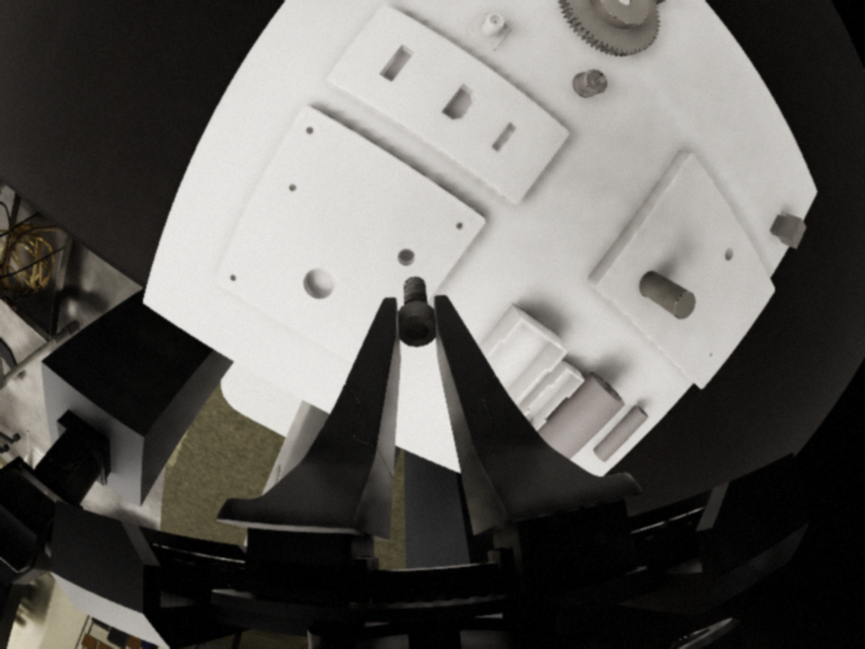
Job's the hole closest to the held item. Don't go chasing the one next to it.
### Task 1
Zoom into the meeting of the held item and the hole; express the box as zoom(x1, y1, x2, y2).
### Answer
zoom(320, 200, 490, 370)
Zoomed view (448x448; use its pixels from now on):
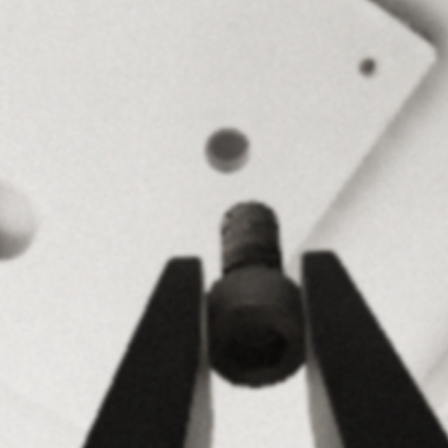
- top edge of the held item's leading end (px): (249, 198)
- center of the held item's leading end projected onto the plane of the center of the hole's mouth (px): (243, 130)
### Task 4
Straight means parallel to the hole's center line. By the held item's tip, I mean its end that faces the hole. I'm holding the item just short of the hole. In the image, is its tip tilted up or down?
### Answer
Up
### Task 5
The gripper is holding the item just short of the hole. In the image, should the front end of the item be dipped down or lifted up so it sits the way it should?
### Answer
down
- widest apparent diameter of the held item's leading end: 58 px
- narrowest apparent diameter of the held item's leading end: 50 px
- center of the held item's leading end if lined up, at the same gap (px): (228, 251)
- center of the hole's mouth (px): (227, 150)
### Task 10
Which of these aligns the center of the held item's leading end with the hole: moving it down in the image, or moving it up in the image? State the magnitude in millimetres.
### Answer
3.9 mm down
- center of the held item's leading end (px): (249, 224)
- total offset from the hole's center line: 5.0 mm
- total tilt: 11.9°
